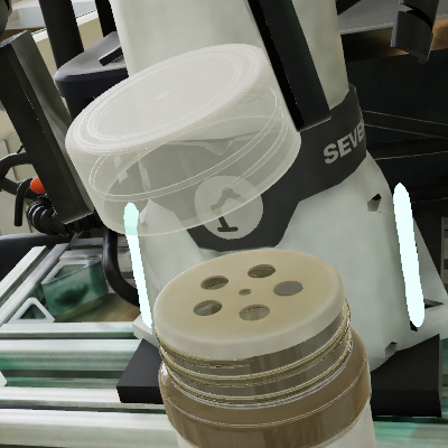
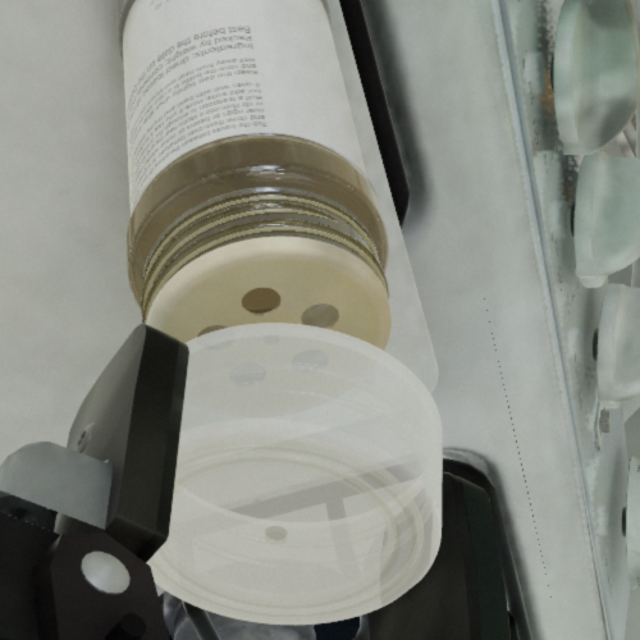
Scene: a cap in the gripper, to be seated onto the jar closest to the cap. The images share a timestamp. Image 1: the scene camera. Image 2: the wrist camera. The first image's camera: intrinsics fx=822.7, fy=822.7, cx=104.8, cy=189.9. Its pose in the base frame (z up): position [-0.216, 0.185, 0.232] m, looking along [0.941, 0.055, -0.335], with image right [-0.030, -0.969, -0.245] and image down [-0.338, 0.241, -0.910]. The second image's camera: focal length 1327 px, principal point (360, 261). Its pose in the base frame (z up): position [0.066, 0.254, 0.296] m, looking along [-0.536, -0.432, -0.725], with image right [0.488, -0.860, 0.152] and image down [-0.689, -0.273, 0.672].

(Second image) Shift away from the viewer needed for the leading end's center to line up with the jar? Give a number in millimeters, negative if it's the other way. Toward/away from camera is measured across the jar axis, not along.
7.7
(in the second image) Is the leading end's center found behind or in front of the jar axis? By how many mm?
7.7 mm in front
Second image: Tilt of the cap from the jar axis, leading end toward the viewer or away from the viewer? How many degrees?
1° away
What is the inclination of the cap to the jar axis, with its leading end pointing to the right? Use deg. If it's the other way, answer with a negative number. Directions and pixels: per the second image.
11
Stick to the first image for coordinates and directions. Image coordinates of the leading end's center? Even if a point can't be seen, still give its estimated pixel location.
(196, 171)
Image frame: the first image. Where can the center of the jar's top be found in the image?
(244, 291)
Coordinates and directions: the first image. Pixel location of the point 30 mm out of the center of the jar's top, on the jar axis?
(215, 157)
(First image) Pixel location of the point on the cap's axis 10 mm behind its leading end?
(178, 130)
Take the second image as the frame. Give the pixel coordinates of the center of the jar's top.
(271, 340)
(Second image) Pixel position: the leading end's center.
(287, 431)
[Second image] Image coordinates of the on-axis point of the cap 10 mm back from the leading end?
(281, 487)
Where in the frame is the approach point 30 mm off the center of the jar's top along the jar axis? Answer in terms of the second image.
(292, 489)
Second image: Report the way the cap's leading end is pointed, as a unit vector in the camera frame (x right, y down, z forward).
[0.05, -0.67, 0.74]
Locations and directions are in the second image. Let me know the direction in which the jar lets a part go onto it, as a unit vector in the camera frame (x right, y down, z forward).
[-0.15, -0.67, 0.73]
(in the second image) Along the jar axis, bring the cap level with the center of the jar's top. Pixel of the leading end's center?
(269, 305)
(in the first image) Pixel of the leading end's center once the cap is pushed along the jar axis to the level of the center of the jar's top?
(221, 281)
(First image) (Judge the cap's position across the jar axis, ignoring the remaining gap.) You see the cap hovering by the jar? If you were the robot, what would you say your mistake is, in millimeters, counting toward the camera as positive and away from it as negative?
-6.5 mm
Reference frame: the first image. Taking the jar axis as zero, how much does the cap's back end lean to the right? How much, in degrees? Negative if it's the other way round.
-10
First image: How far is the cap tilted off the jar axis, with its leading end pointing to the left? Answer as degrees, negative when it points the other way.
-10
